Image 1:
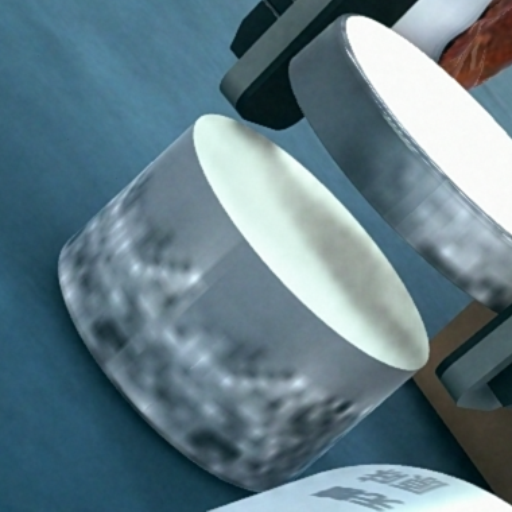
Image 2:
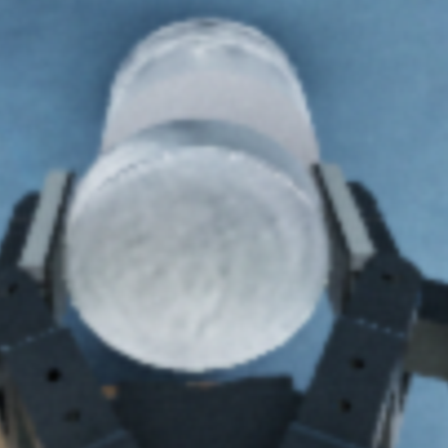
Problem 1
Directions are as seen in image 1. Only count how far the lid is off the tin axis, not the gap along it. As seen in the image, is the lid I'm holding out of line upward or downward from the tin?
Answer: downward
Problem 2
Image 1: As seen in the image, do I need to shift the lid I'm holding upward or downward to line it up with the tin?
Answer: upward
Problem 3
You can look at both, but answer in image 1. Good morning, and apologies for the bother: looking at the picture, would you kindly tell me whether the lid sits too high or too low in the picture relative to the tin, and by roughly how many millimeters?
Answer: Too low, by 5.1 mm
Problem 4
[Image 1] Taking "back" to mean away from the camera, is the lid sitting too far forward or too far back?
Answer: too far back
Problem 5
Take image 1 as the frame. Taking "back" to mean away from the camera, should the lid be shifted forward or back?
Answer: forward
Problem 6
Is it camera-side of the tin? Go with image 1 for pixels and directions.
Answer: No.
